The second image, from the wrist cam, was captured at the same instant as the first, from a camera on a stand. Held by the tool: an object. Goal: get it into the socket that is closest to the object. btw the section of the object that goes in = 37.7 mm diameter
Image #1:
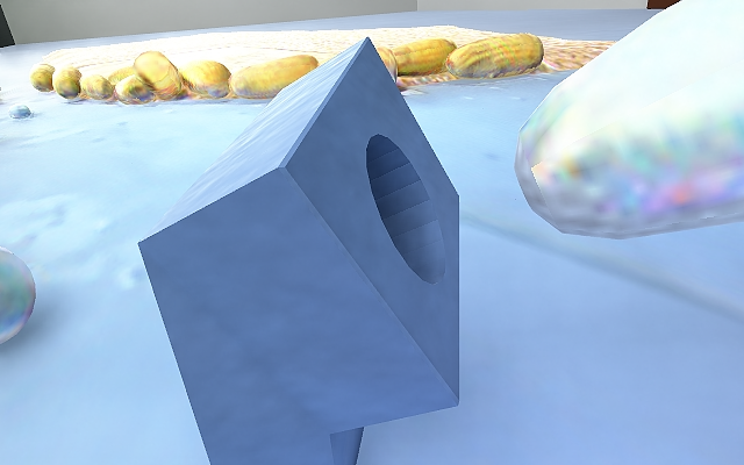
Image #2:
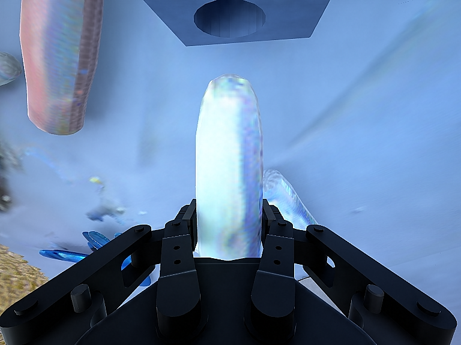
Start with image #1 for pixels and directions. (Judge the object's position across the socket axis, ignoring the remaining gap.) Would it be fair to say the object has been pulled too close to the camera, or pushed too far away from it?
pushed
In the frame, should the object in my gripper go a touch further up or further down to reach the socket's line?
up
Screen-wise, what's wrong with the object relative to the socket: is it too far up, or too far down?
It's too far down on the screen.
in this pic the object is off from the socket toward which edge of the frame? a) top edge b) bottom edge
b
